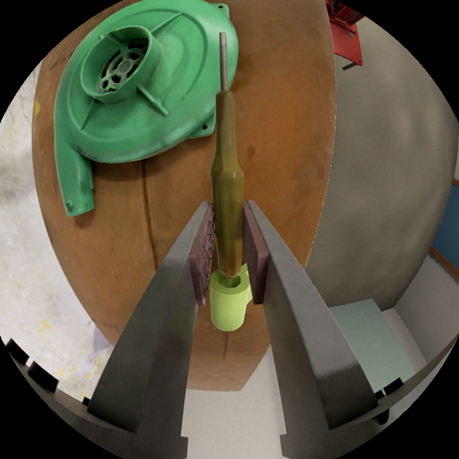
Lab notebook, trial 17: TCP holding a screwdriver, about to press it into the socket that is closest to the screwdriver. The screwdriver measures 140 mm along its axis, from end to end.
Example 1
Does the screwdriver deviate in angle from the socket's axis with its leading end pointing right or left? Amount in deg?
right, 3.5°
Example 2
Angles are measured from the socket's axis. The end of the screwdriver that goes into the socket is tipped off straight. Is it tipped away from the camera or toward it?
away
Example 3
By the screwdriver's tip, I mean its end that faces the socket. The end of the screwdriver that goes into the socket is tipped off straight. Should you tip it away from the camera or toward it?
toward
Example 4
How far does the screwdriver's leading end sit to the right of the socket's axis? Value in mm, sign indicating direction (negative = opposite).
0.2
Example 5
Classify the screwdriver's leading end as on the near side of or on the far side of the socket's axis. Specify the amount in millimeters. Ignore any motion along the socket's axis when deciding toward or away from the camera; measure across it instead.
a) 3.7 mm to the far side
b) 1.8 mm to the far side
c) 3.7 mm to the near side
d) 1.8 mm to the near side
c
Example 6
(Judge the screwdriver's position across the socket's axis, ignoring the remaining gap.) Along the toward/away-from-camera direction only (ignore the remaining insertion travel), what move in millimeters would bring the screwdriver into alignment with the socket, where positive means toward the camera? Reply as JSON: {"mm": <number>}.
{"mm": -3.7}
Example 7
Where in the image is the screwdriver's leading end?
(230,275)
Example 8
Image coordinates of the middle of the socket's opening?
(229,279)
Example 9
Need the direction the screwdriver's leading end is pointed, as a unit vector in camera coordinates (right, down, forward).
[0.03, 0.84, 0.54]
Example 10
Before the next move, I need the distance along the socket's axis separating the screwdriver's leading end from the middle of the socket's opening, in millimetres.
8.1 mm
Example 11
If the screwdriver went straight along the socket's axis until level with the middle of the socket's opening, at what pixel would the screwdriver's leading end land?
(229,283)
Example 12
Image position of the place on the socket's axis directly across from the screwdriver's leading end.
(230,271)
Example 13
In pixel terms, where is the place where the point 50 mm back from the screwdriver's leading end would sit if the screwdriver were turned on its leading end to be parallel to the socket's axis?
(234,204)
